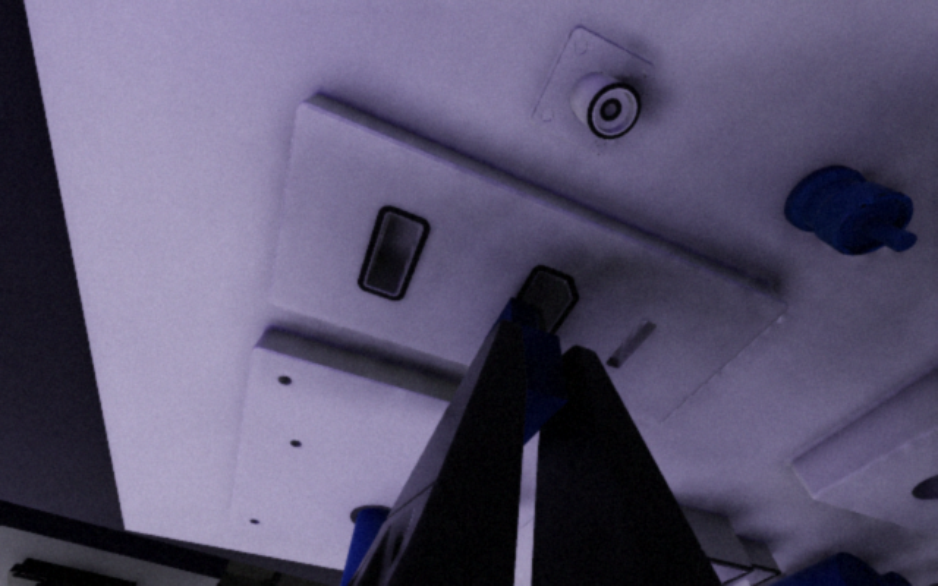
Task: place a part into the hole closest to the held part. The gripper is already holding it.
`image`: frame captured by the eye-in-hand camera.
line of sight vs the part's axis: 46°
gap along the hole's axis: 1 mm
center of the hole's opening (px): (540, 309)

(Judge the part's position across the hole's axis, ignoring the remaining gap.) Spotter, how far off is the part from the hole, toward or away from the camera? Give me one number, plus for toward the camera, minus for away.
-3 mm

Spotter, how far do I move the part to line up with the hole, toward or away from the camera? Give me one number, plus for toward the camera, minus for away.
+3 mm
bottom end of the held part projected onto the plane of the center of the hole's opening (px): (511, 321)

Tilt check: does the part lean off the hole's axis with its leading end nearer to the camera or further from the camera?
nearer

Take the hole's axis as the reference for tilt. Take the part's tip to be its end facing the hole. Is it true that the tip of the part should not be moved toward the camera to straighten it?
Yes
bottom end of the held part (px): (511, 325)
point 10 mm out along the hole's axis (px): (546, 336)
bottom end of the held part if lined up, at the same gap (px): (541, 312)

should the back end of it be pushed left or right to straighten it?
right

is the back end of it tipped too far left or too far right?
left
